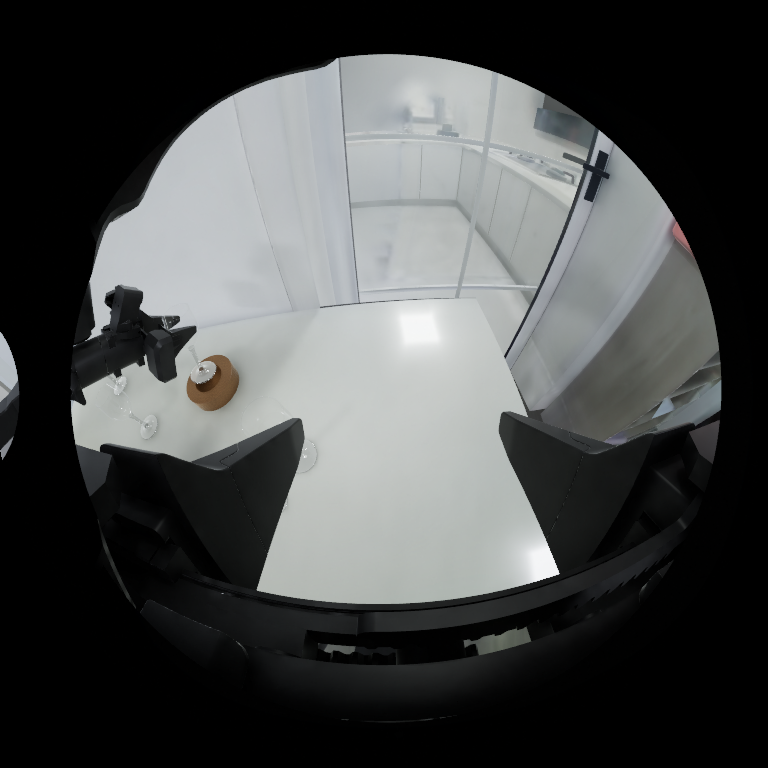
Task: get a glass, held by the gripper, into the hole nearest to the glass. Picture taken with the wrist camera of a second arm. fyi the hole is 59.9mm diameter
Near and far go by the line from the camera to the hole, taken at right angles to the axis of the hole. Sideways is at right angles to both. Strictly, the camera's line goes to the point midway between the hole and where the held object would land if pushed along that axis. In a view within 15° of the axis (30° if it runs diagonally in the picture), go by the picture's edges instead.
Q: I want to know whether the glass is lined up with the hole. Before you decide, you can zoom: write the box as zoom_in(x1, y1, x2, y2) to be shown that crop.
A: zoom_in(100, 290, 240, 430)
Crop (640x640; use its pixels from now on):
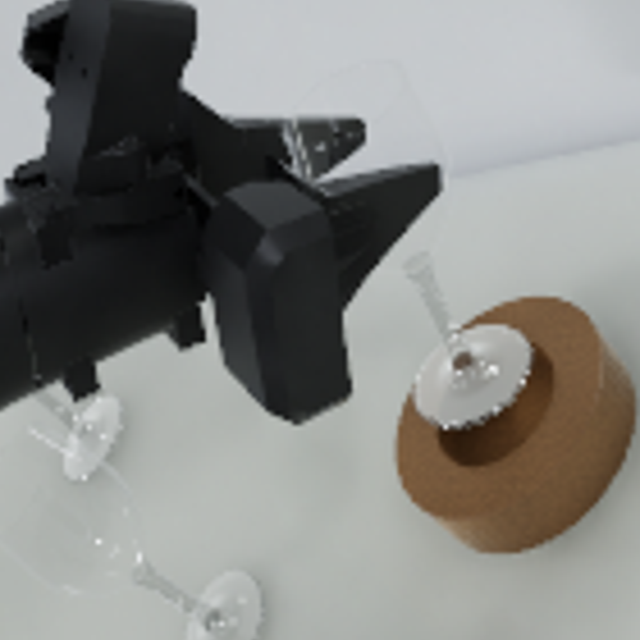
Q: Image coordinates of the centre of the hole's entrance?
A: [494, 402]
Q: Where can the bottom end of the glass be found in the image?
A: [473, 377]
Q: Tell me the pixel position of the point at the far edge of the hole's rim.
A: [463, 368]
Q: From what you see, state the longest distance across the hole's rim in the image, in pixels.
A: 145 px
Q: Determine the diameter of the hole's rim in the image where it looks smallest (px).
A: 95 px
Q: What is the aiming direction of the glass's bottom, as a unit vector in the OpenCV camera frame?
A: [-0.10, 0.63, 0.77]
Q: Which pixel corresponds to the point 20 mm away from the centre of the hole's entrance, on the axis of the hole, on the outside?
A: [469, 375]
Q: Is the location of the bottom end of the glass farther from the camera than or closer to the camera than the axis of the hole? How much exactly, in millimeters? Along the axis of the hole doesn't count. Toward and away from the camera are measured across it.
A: Unclear from this view: probably between 12 mm farther and 25 mm farther. I'd look again from closer, or from another side.
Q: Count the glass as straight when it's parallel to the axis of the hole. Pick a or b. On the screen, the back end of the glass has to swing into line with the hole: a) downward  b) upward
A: a
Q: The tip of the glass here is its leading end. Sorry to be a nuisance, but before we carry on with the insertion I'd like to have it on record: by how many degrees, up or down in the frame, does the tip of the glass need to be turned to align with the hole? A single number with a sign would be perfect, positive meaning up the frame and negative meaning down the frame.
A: +11°
